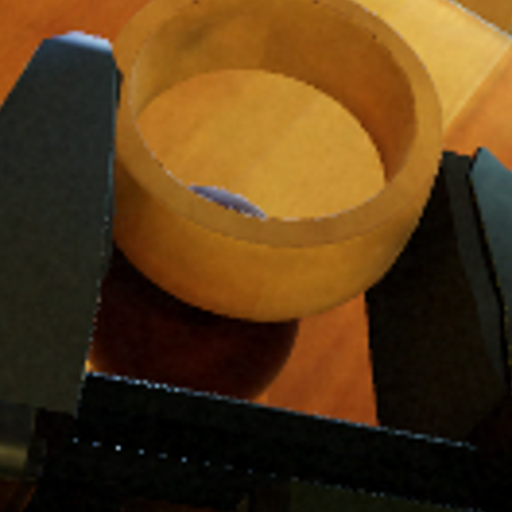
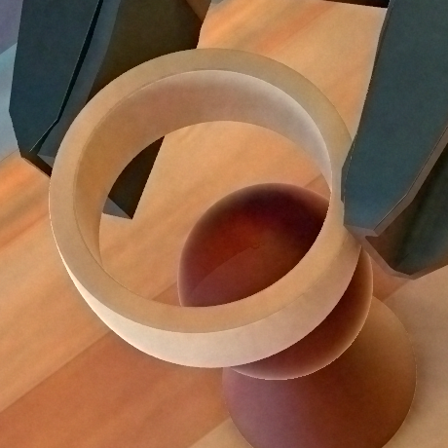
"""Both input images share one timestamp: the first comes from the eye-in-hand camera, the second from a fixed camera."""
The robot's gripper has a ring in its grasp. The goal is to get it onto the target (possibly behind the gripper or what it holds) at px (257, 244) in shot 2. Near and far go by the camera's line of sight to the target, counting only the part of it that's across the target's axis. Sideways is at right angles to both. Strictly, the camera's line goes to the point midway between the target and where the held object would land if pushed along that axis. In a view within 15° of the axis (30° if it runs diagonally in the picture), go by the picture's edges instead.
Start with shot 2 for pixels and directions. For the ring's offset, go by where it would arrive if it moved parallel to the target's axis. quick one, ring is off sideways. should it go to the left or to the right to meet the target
to the right

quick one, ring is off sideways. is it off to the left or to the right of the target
to the left

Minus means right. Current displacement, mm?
4.2 mm

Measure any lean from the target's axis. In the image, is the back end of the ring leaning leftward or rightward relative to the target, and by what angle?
Rightward, 4°

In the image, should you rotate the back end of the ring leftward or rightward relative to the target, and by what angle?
Leftward, 4°
